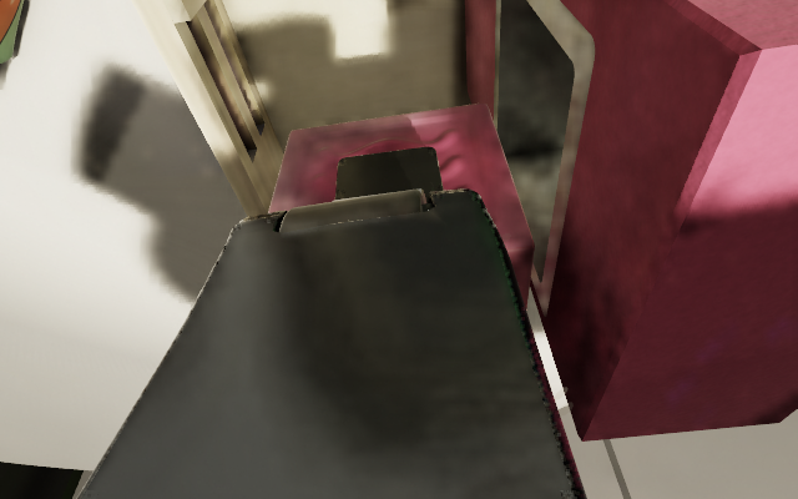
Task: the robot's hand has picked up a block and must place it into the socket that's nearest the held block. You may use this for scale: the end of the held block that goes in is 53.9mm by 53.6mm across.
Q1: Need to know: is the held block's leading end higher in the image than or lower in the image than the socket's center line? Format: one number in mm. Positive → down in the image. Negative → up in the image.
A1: 28

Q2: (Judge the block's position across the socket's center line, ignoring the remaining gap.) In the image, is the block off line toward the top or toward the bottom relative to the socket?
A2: Toward the bottom

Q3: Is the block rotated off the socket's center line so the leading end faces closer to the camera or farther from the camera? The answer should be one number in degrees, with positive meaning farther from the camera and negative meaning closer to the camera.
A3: -1

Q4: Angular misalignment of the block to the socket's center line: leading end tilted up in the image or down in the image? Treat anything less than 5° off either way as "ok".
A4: ok

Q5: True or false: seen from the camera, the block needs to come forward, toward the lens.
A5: True

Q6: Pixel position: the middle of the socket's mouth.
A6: (521, 128)

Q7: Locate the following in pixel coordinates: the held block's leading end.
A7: (505, 241)

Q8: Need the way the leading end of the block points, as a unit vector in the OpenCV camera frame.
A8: [0.99, -0.11, -0.08]

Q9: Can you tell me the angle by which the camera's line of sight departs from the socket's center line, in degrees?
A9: 77

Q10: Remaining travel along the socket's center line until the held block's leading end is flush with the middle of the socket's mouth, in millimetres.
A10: 6 mm

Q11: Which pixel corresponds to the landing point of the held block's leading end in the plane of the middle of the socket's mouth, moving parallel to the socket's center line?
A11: (528, 238)

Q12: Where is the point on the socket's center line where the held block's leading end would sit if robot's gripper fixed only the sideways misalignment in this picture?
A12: (496, 131)

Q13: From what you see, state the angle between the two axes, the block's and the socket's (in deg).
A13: 1
